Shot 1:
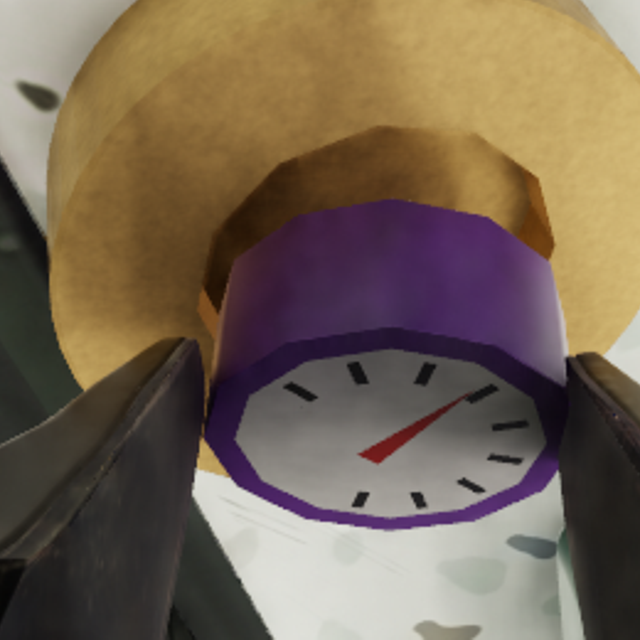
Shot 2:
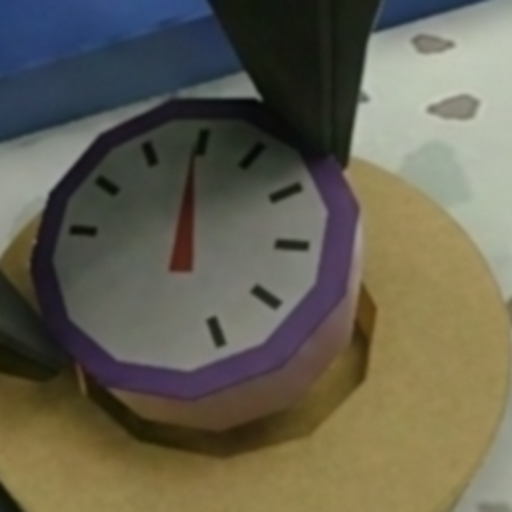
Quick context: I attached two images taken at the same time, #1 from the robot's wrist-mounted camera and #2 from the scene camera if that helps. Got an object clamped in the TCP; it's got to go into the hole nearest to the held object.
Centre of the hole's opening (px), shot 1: (381, 276)
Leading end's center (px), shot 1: (391, 315)
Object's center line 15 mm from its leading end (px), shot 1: (390, 407)
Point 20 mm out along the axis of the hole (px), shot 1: (418, 376)
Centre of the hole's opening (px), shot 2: (215, 318)
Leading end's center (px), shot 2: (208, 290)
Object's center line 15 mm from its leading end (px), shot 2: (188, 252)
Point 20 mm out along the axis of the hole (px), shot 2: (209, 243)
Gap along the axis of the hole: 0.0084 m
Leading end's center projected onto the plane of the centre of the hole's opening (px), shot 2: (211, 319)
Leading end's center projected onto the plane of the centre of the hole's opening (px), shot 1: (376, 276)
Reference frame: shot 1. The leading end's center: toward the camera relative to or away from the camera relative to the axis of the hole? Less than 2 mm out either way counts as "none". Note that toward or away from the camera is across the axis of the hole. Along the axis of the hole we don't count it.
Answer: none
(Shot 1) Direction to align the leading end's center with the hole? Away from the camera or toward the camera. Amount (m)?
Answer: Away, 0.0005 m
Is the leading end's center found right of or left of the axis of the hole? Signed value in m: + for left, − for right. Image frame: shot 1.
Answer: +0.0006
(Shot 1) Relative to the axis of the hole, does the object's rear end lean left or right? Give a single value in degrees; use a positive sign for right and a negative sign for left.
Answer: -16.1
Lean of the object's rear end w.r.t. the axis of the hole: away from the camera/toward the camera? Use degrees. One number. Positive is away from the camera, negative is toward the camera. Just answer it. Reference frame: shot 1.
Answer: +4.4
